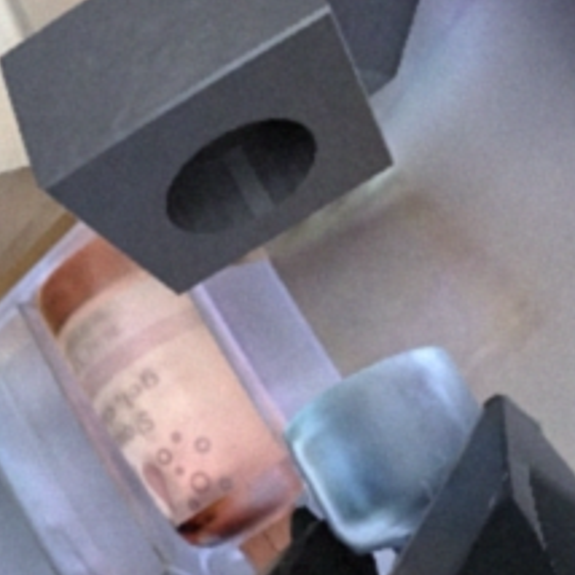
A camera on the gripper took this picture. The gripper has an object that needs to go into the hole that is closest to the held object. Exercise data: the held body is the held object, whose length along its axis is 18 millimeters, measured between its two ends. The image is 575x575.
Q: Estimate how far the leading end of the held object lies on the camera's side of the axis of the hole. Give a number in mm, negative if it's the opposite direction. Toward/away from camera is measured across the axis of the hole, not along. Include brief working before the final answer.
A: Leading end at [365, 397], hole at [242, 179]
Gap along the axis ≈ 30.5 mm
Pushed straight in, it lands at [232, 157]
Its miss has a component of 23.7 px towards the camera
Scale that way ≈ 5.02 px/mm
Offset = 23.7 / 5.02 = 4.7 mm
=> 4.7
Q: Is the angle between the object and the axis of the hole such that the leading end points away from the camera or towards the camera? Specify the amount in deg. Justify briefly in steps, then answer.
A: Leading end at [365, 397]
10 mm back along its center line: [417, 490]
If it were straight, that would be at [419, 489]
The difference has a component of 0.2 px towards the camera
At about 1.57 px/mm, that's 0.2 / 1.57 = 0.1 mm
Its rear end leans asin(0.1 / 10) = 1° that way, so its leading end points away from the camera
=> 1° away
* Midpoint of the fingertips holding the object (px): [413, 479]
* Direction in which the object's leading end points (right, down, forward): [-0.46, -0.75, 0.48]
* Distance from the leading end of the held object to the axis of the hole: 4.7 mm
